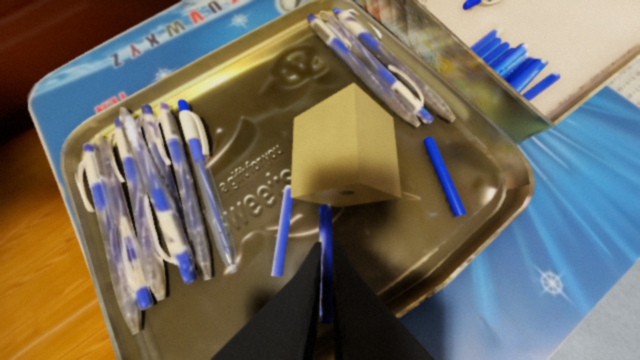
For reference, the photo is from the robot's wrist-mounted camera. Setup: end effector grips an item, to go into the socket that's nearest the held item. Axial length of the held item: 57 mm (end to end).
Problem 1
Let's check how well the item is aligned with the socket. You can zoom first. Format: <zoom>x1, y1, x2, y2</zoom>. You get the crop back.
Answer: <zoom>280, 160, 380, 260</zoom>
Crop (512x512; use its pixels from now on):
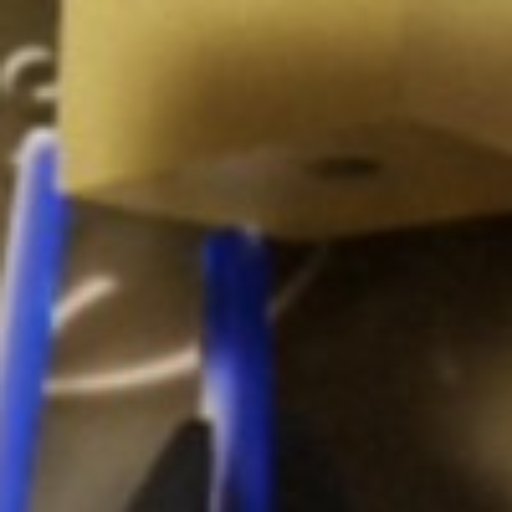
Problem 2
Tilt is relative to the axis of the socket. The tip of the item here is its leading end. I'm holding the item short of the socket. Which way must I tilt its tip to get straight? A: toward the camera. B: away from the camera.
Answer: B
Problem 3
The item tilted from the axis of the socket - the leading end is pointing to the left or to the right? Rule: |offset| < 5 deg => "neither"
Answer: neither
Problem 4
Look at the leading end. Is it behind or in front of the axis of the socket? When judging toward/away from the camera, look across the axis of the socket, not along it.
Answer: behind
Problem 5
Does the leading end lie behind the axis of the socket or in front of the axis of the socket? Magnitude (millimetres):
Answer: behind, 8 mm
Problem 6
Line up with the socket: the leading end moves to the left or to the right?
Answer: right
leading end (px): (232, 225)
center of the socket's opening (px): (340, 168)
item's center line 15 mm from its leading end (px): (234, 375)
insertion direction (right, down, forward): [0.00, -0.96, 0.29]
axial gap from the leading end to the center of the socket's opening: 4 mm
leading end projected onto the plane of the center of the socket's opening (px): (232, 187)
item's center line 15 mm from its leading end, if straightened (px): (233, 375)
